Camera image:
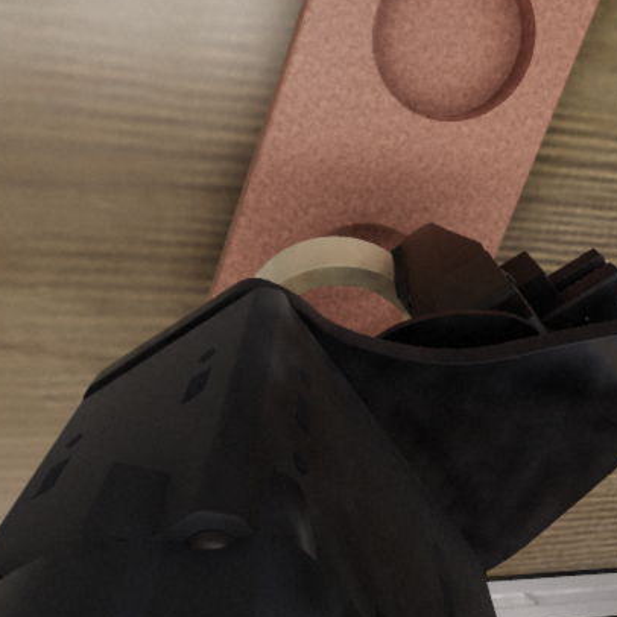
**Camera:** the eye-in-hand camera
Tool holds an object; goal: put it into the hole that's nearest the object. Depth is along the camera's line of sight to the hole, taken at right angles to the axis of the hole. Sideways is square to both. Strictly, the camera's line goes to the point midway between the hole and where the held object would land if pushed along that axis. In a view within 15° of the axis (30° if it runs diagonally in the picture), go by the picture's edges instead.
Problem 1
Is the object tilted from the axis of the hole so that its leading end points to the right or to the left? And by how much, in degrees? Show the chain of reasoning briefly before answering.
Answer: Leading end at [333, 318]
10 mm back along its center line: [336, 342]
If it were straight, that would be at [341, 340]
The difference has a component of 5.6 px to the left
At about 4.82 px/mm, that's 5.6 / 4.82 = 1.2 mm
Its tail end leans asin(1.2 / 10) = 7° that way, so its leading end points to the right
Final answer: 7° right
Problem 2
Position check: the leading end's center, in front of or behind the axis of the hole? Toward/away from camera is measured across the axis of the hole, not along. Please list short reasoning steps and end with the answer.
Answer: Leading end at [333, 318], hole at [359, 298]
Gap along the axis ≈ 33.4 mm
Pushed straight in, it lands at [313, 262]
Its miss has a component of 51.3 px toward the viewer
Scale that way ≈ 3.28 px/mm
Offset = 51.3 / 3.28 = 15.6 mm
Final answer: in front
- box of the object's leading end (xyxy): [241, 235, 423, 395]
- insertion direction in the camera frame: [-0.18, -0.25, 0.95]
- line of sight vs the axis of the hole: 28°
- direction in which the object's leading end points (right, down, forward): [-0.07, -0.29, 0.95]
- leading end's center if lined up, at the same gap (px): [388, 360]
